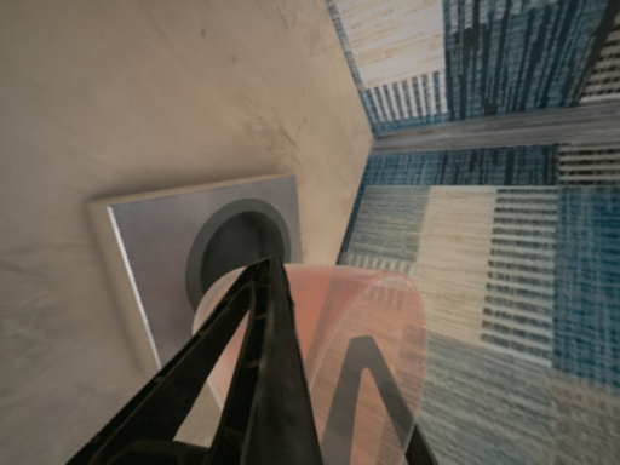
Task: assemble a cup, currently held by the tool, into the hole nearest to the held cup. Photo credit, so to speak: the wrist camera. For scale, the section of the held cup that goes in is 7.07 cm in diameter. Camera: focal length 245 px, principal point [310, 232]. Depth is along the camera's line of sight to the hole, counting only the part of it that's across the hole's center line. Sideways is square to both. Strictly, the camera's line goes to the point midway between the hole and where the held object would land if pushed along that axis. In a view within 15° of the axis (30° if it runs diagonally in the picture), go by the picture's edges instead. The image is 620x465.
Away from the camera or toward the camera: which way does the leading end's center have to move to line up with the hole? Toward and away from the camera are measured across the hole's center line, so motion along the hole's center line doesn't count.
Away
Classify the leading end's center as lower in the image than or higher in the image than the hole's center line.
Lower
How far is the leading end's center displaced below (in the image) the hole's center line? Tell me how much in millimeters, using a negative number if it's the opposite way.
31
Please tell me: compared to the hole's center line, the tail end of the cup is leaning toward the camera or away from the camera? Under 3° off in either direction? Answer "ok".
Toward
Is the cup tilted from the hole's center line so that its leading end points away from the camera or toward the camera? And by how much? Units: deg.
12° away
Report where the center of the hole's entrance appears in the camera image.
[249, 264]
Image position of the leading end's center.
[244, 316]
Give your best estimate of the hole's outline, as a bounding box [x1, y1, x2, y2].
[200, 210, 284, 317]
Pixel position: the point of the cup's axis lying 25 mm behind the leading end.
[268, 329]
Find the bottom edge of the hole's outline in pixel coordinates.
[227, 317]
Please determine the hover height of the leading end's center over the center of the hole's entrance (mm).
16
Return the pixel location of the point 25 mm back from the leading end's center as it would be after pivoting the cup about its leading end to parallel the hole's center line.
[275, 330]
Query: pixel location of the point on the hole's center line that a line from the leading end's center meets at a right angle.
[266, 268]
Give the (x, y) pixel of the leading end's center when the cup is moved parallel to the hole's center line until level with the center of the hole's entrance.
[227, 308]
